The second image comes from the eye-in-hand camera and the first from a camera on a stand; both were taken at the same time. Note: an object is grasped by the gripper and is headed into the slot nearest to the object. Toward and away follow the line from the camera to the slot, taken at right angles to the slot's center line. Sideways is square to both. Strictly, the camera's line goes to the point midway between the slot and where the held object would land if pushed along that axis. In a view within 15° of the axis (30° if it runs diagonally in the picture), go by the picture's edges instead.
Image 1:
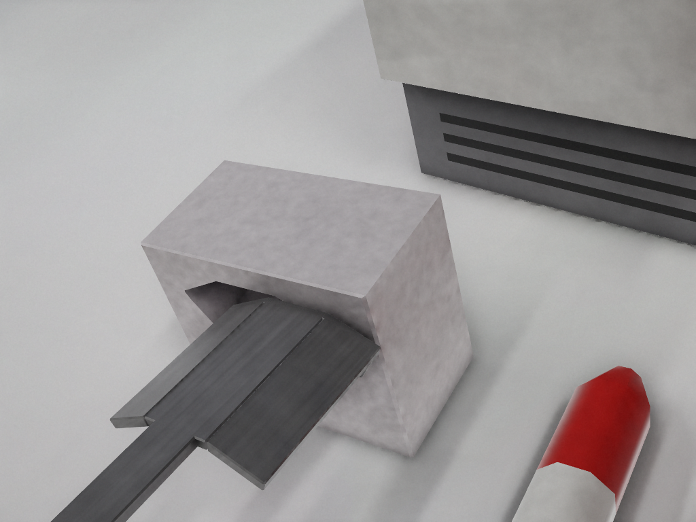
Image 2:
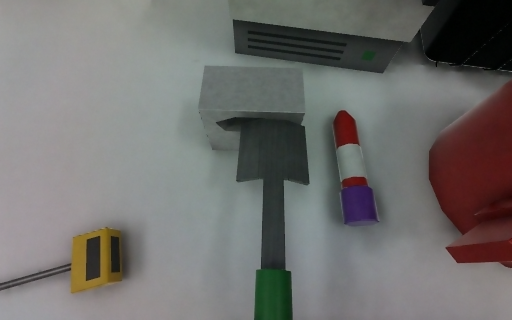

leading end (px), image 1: [304, 330]
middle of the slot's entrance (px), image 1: [255, 315]
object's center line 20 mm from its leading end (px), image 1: [245, 391]
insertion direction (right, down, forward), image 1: [0.50, -0.64, 0.58]
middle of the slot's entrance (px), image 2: [249, 125]
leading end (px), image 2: [272, 126]
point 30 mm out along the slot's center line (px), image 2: [246, 171]
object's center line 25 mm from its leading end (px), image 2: [272, 162]
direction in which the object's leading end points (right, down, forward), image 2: [0.04, -0.85, 0.52]
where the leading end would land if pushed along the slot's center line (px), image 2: [272, 124]
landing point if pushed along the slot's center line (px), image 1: [307, 326]

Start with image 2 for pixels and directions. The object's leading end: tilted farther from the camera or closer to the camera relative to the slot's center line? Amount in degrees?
7° farther

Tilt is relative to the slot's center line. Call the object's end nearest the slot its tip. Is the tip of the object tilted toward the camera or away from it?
away

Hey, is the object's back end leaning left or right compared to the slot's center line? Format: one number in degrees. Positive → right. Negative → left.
-1

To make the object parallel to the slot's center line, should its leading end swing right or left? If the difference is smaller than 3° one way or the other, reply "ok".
ok

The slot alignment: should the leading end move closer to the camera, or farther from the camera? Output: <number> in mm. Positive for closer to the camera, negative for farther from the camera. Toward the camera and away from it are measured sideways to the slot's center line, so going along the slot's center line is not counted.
-0.9

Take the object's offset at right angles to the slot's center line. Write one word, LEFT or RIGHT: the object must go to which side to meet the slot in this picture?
LEFT

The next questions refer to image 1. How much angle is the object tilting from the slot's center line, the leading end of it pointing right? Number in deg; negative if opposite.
+5

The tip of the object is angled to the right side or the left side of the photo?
It is angled to the right side.
